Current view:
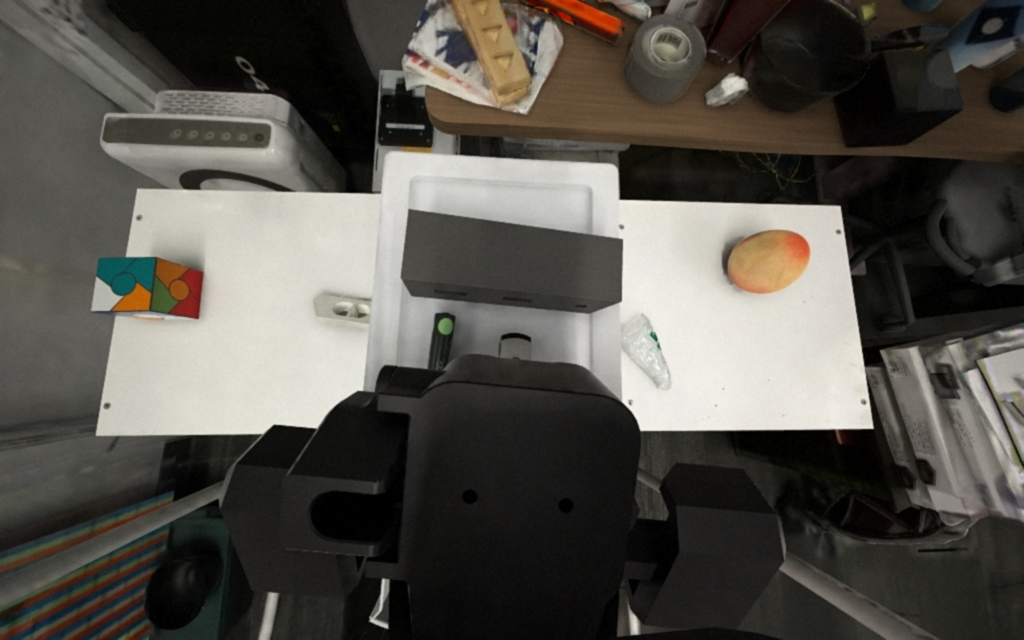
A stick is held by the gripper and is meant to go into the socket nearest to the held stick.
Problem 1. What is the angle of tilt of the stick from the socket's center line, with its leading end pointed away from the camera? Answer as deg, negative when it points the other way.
5
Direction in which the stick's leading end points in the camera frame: [0.05, -0.97, 0.24]
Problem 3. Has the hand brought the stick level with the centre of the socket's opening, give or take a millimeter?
No
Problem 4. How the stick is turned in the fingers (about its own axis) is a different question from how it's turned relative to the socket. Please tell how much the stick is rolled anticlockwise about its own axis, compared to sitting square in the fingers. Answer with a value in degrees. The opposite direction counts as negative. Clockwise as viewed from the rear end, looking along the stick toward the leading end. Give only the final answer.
-6
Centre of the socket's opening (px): [517, 299]
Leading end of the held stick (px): [515, 334]
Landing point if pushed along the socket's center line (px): [518, 299]
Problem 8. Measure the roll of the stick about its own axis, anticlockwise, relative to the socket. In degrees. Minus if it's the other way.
2
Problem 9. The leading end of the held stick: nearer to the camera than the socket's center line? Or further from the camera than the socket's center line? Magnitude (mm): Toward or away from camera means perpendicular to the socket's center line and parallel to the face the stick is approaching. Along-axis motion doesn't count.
Unclear from this view: somewhere between 10 mm nearer and 3 mm further. I'd look again from closer, or from another side.
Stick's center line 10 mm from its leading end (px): [515, 350]
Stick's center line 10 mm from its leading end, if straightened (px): [514, 350]
